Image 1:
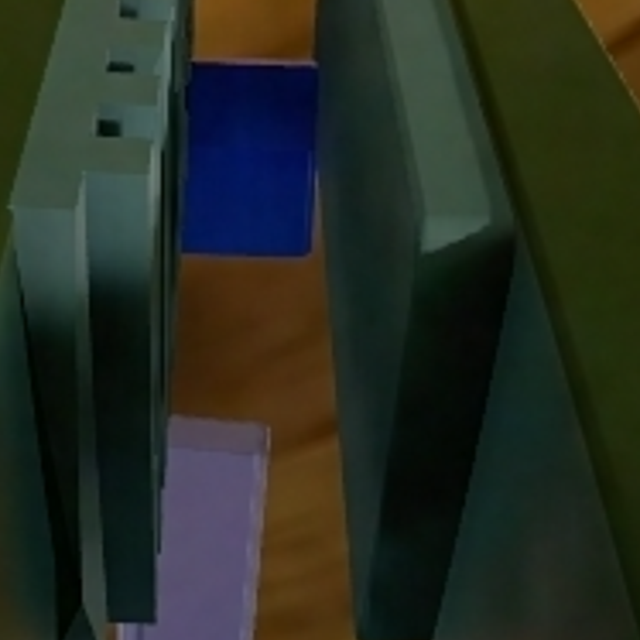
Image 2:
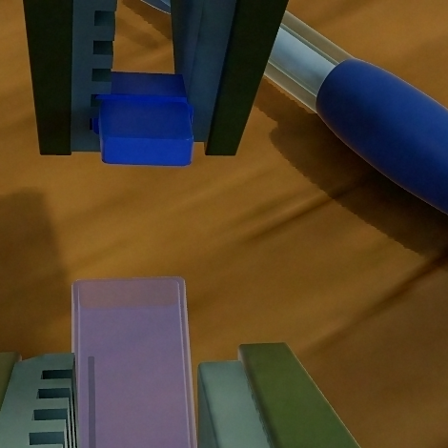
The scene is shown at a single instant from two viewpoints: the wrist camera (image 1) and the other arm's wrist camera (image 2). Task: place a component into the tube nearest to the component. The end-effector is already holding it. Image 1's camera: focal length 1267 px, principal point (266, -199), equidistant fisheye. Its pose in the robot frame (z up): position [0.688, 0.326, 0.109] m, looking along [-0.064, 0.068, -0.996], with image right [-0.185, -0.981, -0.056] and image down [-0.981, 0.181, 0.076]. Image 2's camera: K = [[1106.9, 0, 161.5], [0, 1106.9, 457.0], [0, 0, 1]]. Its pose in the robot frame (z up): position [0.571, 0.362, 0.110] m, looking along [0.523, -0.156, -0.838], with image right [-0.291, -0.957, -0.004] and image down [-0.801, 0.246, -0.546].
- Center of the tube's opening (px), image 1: (196, 433)
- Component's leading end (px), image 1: (240, 250)
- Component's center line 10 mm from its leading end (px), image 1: (246, 102)
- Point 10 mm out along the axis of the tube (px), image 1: (202, 316)
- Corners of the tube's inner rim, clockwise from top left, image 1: (134, 413), (263, 426), (259, 453), (127, 439)
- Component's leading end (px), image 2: (147, 152)
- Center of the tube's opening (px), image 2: (128, 294)
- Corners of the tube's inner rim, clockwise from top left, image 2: (77, 282), (178, 278), (178, 305), (80, 309)
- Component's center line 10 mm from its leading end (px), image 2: (141, 103)
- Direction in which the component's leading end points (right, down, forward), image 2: [0.08, 0.71, -0.70]
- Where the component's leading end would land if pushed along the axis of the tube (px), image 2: (154, 274)
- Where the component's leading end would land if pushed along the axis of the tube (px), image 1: (226, 456)

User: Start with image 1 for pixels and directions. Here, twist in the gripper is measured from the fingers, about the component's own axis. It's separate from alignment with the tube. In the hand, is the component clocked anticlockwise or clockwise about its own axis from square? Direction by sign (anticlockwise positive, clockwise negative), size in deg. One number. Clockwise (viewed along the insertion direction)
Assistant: 1

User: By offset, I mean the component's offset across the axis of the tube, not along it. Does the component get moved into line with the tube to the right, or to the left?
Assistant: left

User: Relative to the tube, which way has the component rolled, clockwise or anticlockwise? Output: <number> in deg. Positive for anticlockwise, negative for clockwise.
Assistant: 6

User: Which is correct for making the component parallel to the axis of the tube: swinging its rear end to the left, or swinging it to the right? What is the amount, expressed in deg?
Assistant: 1° right

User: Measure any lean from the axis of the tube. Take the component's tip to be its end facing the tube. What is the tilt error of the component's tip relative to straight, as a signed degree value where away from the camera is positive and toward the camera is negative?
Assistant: -11°

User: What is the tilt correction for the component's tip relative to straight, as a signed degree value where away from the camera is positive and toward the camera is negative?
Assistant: +11°

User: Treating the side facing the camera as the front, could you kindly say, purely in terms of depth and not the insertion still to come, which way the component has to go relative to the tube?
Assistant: Toward the back

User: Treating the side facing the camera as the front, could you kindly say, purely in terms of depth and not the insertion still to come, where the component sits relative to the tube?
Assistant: In front of it
